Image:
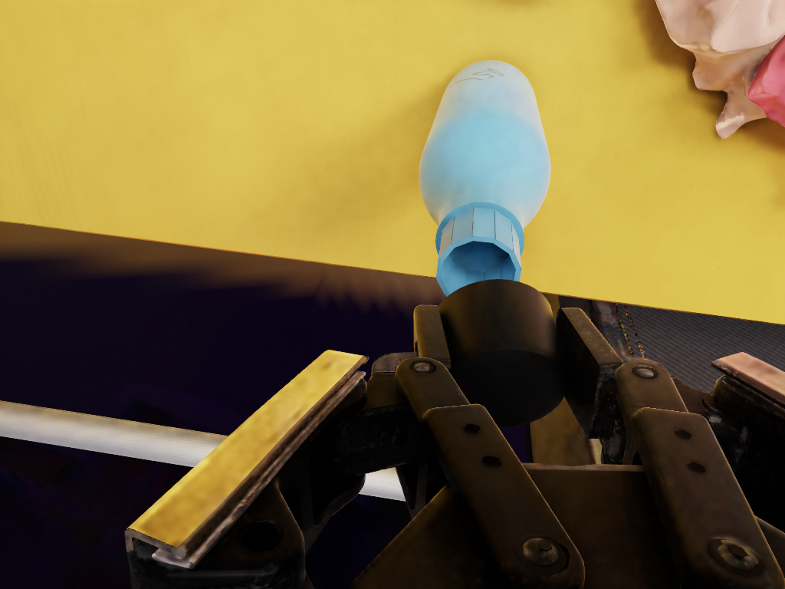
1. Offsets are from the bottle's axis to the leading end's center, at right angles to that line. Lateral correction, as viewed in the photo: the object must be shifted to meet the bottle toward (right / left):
Left
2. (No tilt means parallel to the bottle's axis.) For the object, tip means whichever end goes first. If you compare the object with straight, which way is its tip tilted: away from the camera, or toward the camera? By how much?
Toward the camera, 10.4 degrees
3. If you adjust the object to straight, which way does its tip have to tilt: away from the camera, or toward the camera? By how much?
Away from the camera, 10.4 degrees
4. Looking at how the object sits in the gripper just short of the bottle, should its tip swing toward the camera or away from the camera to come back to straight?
Its tip should swing 10.4° away from the camera.
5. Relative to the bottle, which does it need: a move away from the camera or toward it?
away
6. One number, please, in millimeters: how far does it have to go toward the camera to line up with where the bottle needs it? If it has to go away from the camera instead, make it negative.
-5 mm
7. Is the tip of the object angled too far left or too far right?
Too far left
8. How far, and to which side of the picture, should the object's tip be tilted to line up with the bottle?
6.7° to the right
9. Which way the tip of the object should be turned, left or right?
It should be turned to the right.
